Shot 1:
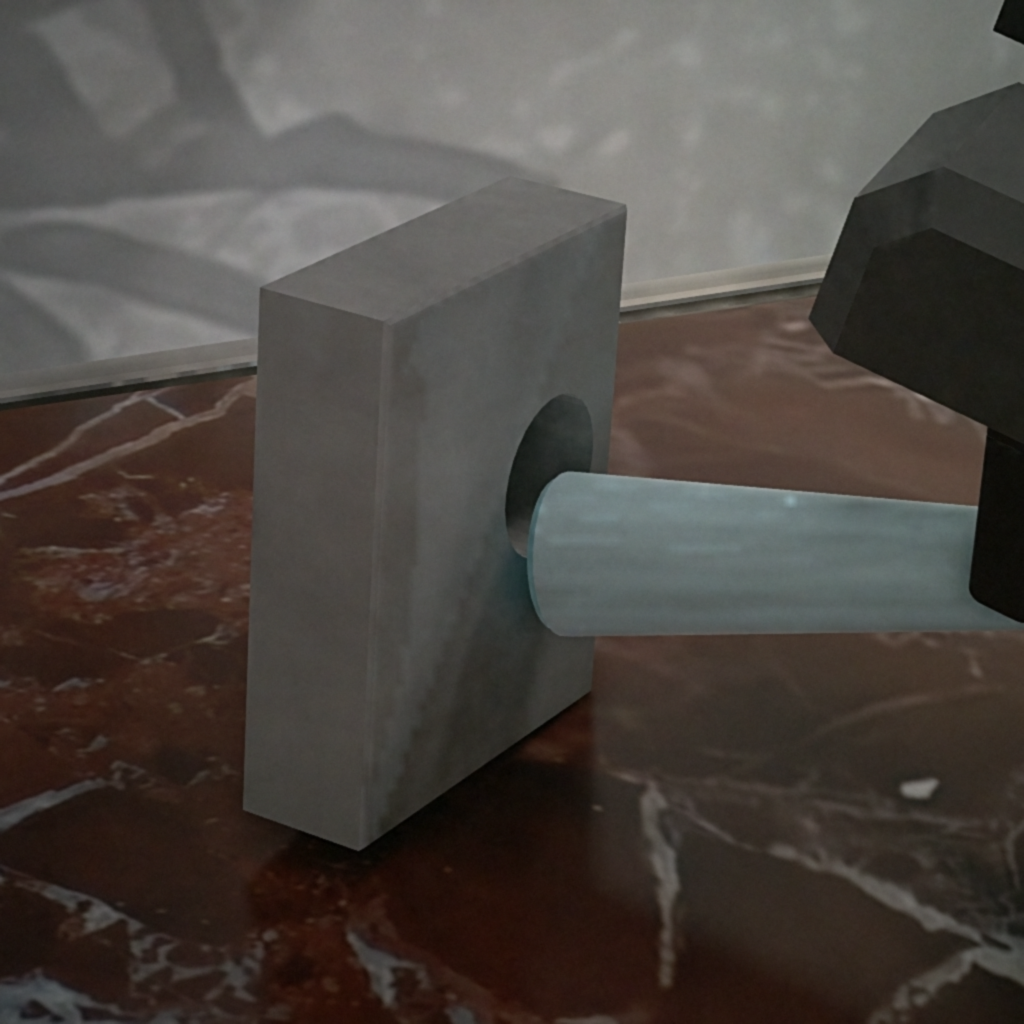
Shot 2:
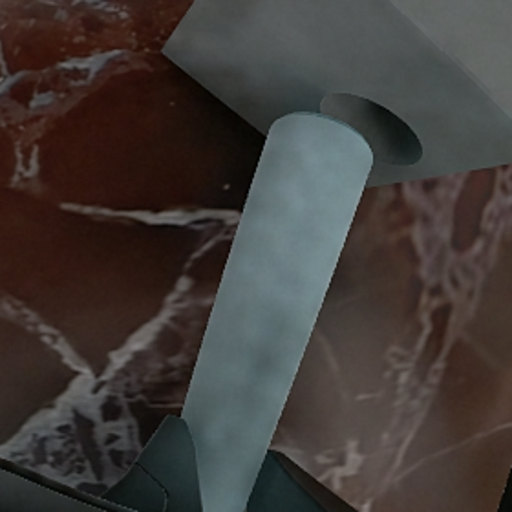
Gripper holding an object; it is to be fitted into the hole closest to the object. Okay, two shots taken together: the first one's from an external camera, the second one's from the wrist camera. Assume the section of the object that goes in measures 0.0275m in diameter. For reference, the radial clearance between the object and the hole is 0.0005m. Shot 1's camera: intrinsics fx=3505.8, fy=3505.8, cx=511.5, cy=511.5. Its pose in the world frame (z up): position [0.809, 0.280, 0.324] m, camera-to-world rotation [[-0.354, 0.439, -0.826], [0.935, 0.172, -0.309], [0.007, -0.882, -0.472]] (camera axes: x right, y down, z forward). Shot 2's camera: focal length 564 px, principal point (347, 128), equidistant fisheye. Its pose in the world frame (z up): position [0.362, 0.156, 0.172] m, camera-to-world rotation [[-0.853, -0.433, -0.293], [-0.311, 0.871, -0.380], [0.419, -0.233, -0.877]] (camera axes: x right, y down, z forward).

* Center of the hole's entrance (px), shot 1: (549, 475)
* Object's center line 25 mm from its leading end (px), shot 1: (688, 558)
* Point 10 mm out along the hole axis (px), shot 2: (351, 163)
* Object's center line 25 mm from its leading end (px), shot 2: (294, 222)
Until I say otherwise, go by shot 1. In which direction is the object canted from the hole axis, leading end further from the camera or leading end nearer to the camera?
Nearer
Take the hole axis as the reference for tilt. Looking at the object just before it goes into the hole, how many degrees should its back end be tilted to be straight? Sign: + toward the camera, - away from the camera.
+2°
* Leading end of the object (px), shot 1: (550, 553)
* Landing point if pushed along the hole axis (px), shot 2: (332, 125)
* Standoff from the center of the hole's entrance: 4.3 mm
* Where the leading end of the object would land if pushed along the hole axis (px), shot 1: (528, 546)
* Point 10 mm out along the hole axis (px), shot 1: (601, 490)
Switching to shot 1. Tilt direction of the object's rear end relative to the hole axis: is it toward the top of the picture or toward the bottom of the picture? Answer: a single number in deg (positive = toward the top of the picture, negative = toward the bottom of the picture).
13
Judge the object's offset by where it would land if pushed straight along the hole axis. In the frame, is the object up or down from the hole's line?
It's down from the line in the frame.
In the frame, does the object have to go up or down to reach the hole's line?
It has to go up in the frame.
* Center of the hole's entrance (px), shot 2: (370, 131)
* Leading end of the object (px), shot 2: (324, 137)
